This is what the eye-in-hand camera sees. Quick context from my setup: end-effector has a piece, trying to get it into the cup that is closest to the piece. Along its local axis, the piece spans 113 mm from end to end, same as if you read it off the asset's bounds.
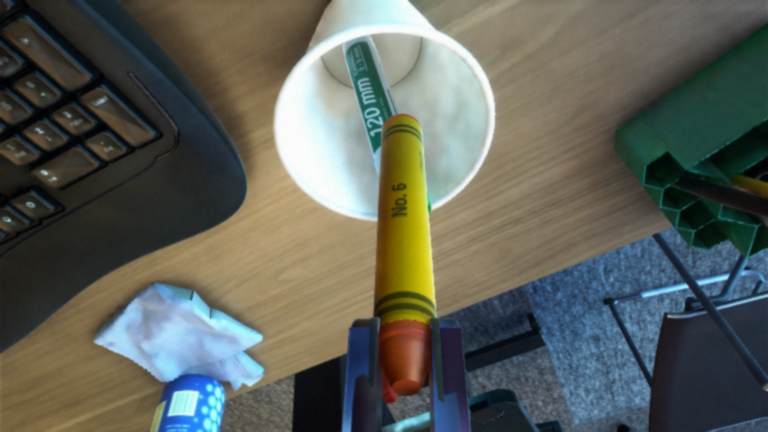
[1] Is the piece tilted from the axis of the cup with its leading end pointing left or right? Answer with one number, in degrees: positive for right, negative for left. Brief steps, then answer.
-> Leading end at (401, 130)
50 mm back along its center line: (402, 210)
If it were straight, that would be at (417, 209)
The difference has a component of 14.9 px left
At about 3.15 px/mm, that's 14.9 / 3.15 = 4.7 mm
Its tail end leans asin(4.7 / 50) = 5° that way, so its leading end points right
Answer: 5
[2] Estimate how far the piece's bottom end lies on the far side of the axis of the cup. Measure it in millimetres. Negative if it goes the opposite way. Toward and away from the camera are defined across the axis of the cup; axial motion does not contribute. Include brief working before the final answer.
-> Leading end at (401, 130), cup at (386, 135)
Gap along the axis ≈ 2.8 mm
Pushed straight in, it lands at (400, 127)
Its miss has a component of 5.4 px toward the camera
Scale that way ≈ 2.19 px/mm
Offset = 5.4 / 2.19 = 2.5 mm
Answer: -2.5
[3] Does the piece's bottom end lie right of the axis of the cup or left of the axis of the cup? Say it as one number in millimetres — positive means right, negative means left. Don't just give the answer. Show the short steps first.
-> Leading end at (401, 130), cup at (386, 135)
Gap along the axis ≈ 2.8 mm
Pushed straight in, it lands at (400, 127)
Its miss has a component of 15.1 px right
Scale that way ≈ 2.51 px/mm
Offset = 15.1 / 2.51 = 6.0 mm
Answer: 6.0
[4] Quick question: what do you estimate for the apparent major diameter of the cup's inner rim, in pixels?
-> 205
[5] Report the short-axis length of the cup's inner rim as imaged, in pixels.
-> 180
